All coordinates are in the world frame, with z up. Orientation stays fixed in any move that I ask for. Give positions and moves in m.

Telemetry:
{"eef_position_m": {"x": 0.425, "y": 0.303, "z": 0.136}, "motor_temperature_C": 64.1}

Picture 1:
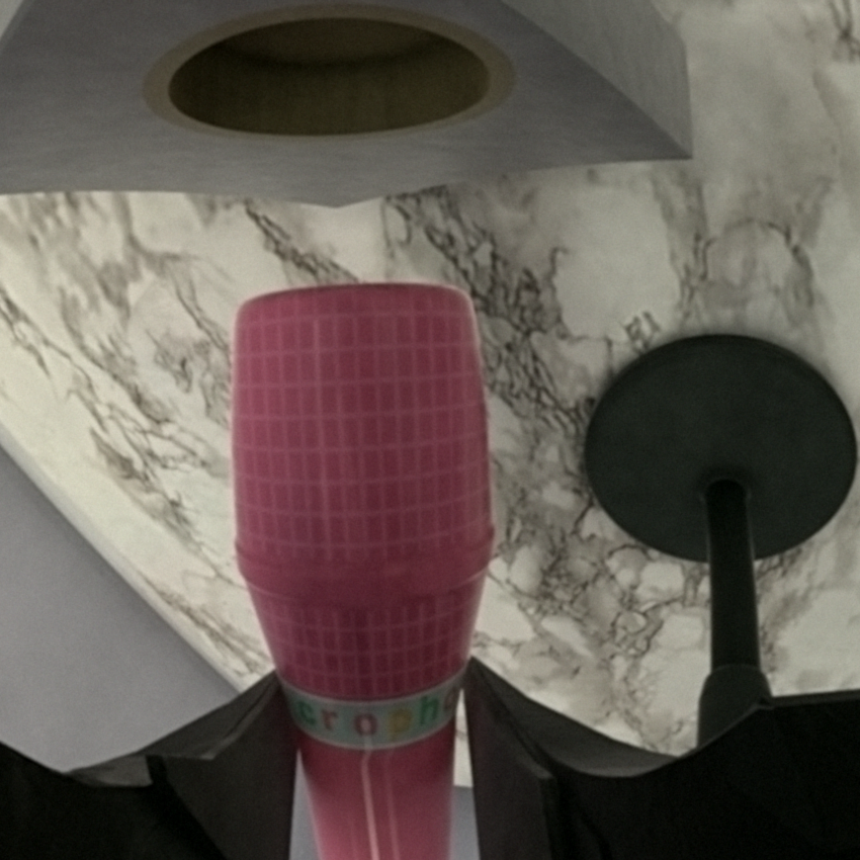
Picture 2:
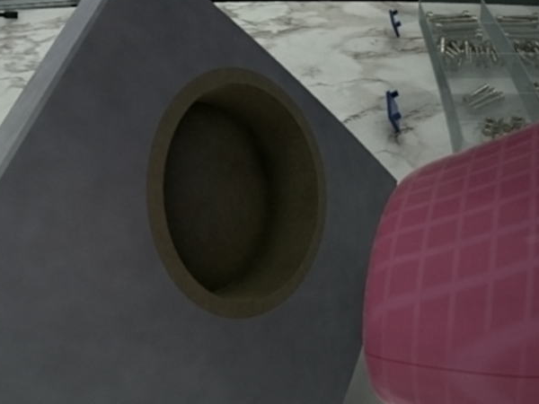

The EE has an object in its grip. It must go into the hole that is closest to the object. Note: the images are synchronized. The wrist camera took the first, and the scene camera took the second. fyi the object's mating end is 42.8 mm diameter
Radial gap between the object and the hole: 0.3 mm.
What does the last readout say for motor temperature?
64.1 C

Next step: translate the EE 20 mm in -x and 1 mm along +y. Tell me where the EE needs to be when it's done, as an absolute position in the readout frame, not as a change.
{"x": 0.405, "y": 0.304, "z": 0.136}
